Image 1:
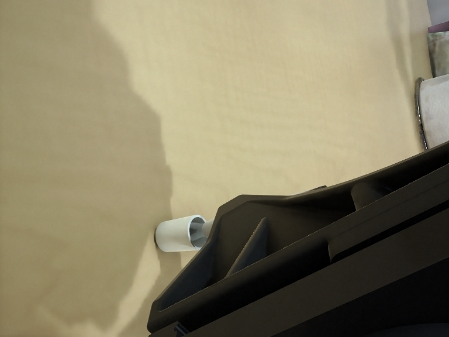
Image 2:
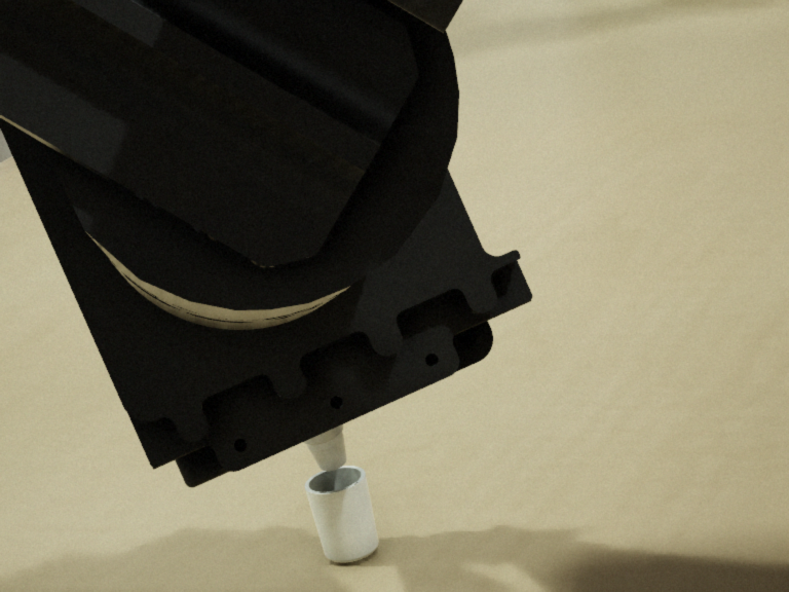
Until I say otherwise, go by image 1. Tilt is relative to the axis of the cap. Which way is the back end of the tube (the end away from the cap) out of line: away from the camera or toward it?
Toward it
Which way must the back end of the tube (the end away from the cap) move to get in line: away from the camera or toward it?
Away from the camera
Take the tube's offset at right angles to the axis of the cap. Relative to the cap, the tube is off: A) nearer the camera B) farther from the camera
B
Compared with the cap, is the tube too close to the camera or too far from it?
Too far
